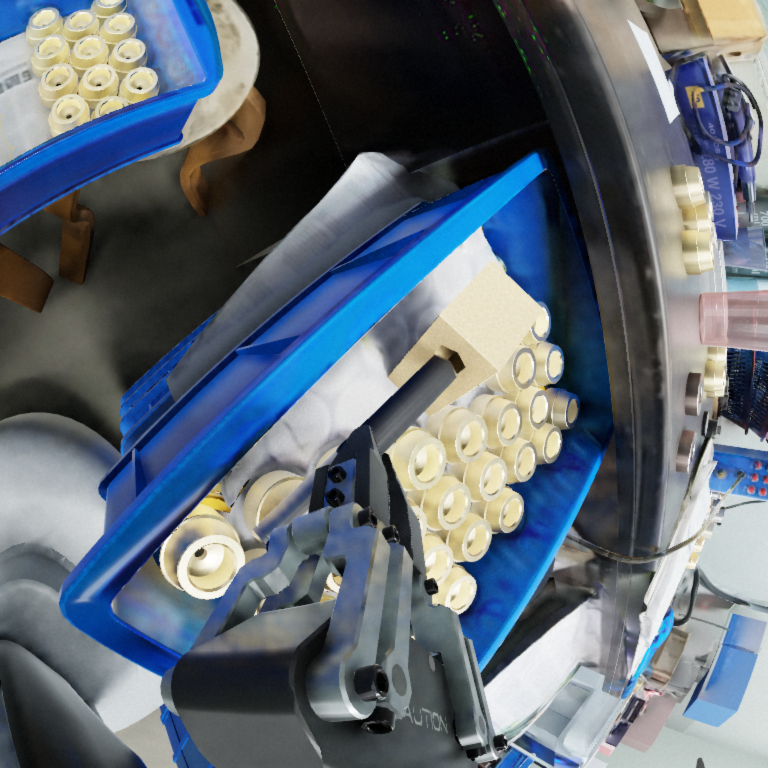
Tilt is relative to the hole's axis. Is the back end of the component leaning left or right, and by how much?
Left, 4°
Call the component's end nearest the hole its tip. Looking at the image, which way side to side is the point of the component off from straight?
Right
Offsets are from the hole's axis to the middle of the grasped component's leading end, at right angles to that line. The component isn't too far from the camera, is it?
Yes, it is.
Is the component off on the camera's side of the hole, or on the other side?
the other side
